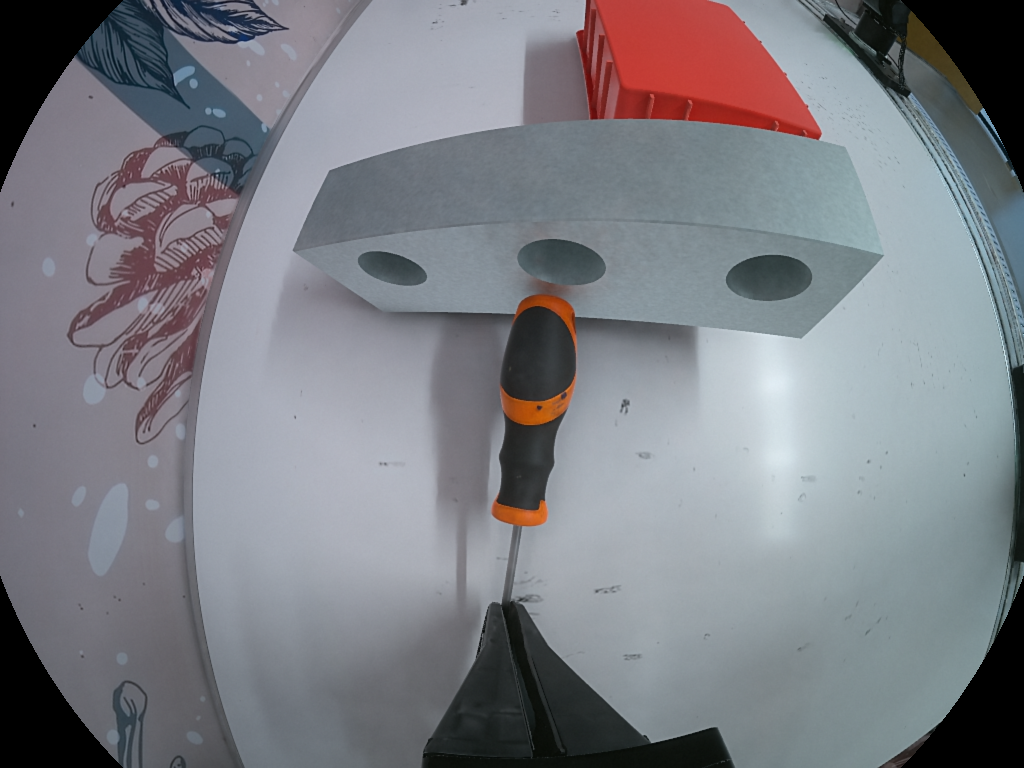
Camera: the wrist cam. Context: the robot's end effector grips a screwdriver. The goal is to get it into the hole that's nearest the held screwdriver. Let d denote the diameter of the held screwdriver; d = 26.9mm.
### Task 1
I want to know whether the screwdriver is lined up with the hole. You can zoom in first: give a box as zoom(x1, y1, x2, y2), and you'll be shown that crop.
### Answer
zoom(390, 80, 790, 480)
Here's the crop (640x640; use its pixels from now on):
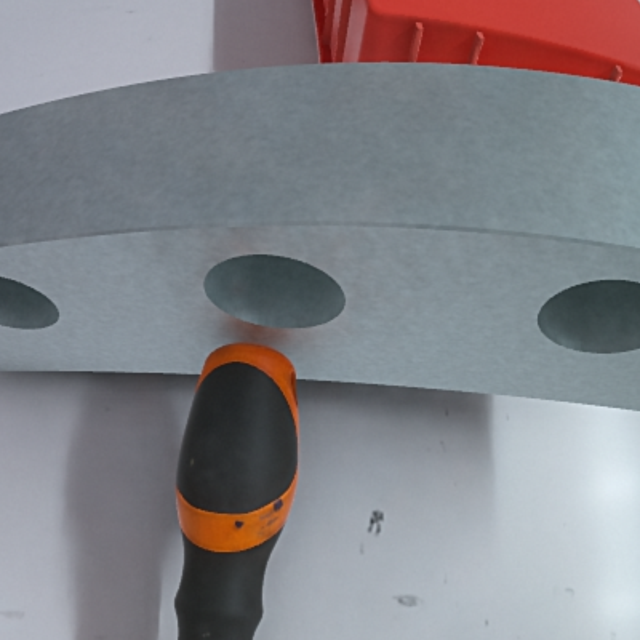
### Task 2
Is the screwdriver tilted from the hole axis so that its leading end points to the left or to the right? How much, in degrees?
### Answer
left, 1 degree
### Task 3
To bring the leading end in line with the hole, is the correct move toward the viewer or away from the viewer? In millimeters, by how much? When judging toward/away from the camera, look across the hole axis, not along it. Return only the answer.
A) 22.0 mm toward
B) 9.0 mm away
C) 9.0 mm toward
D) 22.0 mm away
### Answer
A
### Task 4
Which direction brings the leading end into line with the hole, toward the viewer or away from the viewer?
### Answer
toward
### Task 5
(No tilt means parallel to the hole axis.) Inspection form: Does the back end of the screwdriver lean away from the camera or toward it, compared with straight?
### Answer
The back end leans 8° away from the camera.
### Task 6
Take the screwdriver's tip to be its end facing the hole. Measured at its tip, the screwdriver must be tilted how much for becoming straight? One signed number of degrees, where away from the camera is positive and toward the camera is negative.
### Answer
+8°
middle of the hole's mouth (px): (274, 295)
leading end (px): (253, 346)
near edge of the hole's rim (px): (280, 255)
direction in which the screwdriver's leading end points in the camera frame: [0.14, -0.99, 0.05]
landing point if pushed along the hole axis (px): (254, 340)
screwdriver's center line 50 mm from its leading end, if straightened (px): (217, 568)
